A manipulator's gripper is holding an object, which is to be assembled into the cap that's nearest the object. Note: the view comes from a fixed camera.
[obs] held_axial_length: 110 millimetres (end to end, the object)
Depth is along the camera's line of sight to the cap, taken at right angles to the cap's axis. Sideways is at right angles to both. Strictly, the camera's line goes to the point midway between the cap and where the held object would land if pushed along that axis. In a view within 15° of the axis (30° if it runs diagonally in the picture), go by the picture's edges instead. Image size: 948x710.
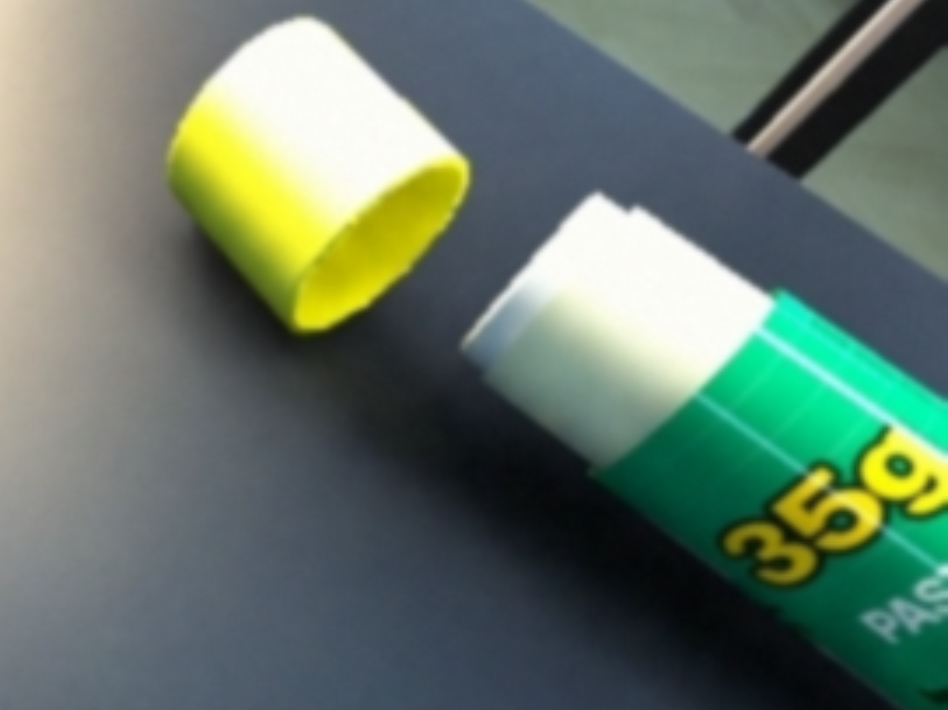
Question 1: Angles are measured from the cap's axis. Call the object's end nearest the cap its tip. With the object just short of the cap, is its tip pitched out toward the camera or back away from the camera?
Out toward the camera

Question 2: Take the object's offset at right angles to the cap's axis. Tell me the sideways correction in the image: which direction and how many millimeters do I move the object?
Left, 10.8 mm

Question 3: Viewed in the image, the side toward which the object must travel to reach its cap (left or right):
Left

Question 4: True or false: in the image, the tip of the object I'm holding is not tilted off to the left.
False
